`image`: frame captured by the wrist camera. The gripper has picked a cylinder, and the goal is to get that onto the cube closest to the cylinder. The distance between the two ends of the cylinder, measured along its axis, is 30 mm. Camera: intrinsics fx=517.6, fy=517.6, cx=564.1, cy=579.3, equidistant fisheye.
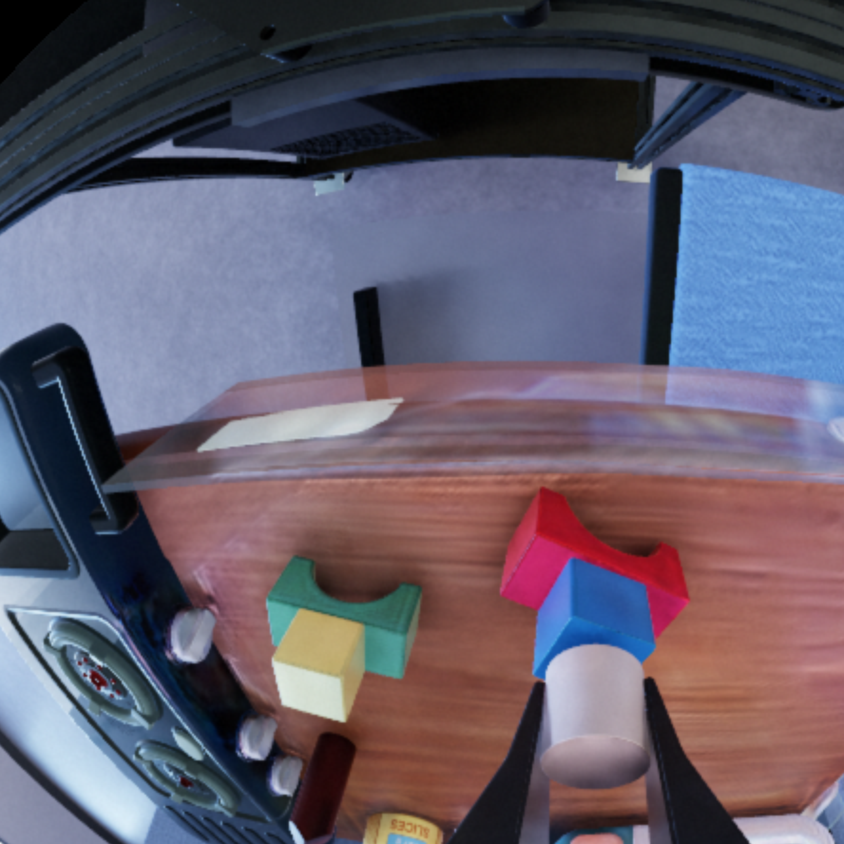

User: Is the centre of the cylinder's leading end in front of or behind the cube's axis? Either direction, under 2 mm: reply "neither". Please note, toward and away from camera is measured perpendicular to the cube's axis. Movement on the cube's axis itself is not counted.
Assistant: in front
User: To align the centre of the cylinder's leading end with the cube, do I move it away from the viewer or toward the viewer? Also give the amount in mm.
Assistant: away, 3 mm
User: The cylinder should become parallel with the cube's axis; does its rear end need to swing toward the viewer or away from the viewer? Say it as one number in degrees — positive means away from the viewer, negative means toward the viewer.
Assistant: -1
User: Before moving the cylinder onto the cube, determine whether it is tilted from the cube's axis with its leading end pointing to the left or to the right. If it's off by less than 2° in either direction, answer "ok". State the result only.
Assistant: ok
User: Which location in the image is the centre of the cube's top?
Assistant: (593, 661)
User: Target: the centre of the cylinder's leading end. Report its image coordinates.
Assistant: (594, 676)
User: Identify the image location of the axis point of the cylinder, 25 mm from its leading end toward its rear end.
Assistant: (595, 749)
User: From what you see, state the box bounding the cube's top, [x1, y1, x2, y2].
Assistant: [531, 615, 658, 700]
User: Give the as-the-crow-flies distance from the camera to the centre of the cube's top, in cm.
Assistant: 16.0 cm
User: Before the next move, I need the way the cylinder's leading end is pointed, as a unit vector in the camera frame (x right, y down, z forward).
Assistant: [0.03, -0.64, 0.77]
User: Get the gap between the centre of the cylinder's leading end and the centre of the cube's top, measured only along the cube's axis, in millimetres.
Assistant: 9 mm
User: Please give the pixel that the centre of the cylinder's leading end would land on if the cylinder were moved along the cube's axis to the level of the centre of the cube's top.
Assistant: (594, 654)
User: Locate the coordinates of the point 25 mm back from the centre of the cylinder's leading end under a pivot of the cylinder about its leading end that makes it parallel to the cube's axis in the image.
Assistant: (596, 749)
